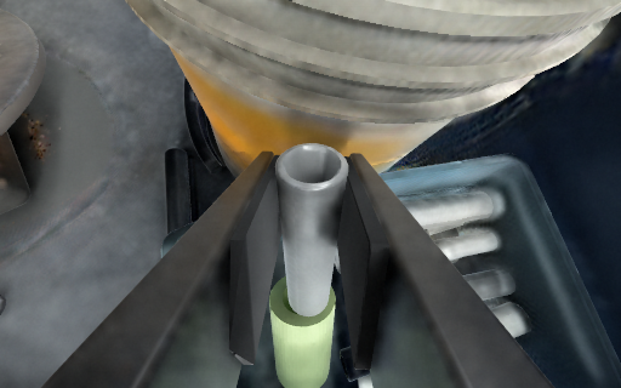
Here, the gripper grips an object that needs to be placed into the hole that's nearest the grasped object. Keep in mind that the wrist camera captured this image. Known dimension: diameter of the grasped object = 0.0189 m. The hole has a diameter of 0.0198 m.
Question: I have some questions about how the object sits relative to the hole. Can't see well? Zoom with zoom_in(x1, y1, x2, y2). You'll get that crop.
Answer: zoom_in(180, 140, 410, 370)
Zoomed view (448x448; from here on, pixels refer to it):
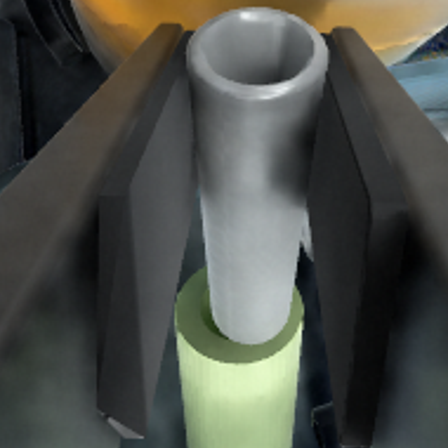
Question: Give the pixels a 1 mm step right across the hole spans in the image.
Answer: 3.9
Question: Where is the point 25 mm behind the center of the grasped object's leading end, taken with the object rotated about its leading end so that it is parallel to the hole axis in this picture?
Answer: (251, 229)
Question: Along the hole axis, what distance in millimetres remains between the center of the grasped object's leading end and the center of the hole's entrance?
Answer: 5 mm
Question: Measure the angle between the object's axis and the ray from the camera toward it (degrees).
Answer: 23
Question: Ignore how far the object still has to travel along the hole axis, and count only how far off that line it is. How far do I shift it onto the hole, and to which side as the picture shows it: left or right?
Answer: 3 mm to the left
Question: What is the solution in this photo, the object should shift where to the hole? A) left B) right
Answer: A
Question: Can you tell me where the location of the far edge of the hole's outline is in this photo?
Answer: (239, 274)
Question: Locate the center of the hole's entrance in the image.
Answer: (239, 305)
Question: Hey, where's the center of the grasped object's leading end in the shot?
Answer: (250, 305)
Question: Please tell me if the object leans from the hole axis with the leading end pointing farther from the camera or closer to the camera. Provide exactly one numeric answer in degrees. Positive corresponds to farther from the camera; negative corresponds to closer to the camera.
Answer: +15
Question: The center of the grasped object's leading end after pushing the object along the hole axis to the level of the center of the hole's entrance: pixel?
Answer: (250, 319)
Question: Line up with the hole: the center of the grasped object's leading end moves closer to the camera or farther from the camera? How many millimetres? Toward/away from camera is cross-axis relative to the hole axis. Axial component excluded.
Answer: 4 mm farther
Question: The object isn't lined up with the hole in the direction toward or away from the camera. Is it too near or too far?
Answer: Too near
